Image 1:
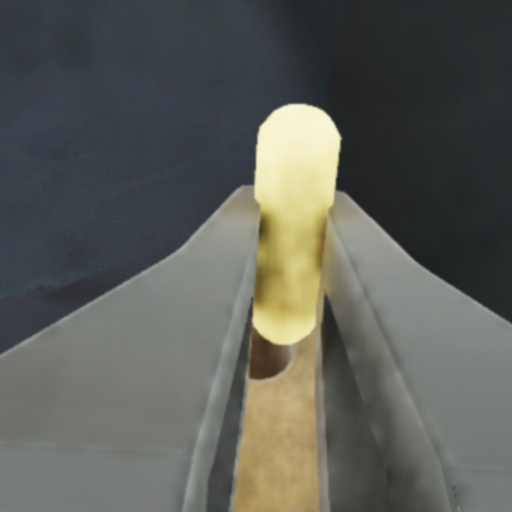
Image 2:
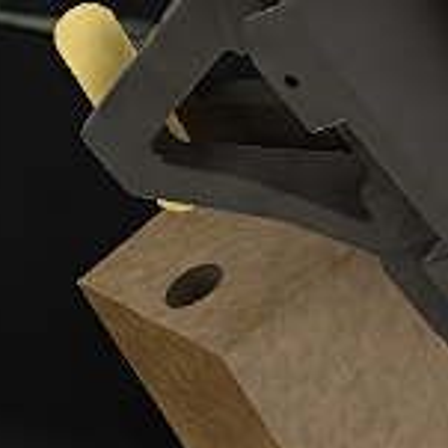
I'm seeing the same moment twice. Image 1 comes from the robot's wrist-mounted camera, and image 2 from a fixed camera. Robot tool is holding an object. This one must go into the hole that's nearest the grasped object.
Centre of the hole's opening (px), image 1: (258, 348)
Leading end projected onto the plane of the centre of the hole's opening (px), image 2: (234, 267)
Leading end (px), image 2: (192, 200)
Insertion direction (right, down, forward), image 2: [0.48, 0.73, 0.50]
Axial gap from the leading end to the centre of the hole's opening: 14.6 mm
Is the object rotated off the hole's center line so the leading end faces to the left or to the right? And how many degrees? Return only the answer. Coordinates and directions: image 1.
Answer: Left, 1°
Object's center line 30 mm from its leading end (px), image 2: (102, 59)
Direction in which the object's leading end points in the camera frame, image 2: [0.48, 0.73, 0.49]
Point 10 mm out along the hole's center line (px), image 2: (164, 240)
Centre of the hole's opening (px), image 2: (193, 285)
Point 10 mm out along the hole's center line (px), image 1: (260, 307)
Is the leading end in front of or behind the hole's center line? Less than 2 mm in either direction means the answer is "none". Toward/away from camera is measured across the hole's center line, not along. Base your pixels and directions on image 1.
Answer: In front
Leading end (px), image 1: (282, 326)
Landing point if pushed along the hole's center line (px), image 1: (278, 388)
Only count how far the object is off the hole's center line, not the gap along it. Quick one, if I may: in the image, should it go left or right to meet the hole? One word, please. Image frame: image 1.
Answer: left
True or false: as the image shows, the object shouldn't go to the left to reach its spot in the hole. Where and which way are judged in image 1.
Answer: False
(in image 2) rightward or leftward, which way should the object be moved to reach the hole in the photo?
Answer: leftward
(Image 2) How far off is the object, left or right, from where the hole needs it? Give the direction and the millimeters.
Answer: 7.3 mm right
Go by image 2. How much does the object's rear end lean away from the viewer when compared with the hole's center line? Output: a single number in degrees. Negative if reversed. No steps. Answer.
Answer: 1
